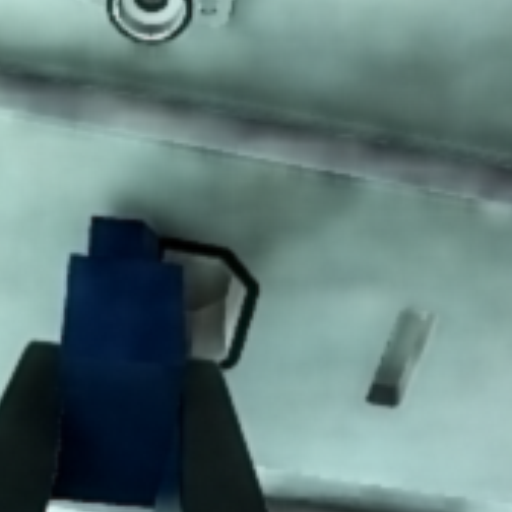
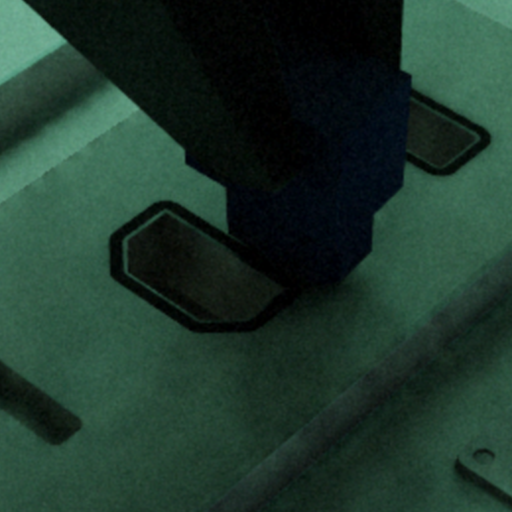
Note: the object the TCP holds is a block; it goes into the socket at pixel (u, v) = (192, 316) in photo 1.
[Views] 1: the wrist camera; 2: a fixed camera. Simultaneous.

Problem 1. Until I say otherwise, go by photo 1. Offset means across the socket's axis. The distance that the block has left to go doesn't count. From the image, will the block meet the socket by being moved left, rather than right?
No

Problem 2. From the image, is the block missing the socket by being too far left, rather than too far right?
Yes

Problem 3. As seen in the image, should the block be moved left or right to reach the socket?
Right

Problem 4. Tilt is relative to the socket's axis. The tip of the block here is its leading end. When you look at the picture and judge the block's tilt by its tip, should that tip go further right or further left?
The tip should go further right.

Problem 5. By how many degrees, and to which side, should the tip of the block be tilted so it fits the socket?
4.9° to the right

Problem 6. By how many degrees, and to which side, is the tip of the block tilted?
4.9° to the left

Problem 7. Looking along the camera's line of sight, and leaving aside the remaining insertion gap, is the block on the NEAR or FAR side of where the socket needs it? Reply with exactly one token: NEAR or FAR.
NEAR

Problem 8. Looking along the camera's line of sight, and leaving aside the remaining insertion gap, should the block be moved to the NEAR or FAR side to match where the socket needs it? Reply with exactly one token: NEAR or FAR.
FAR
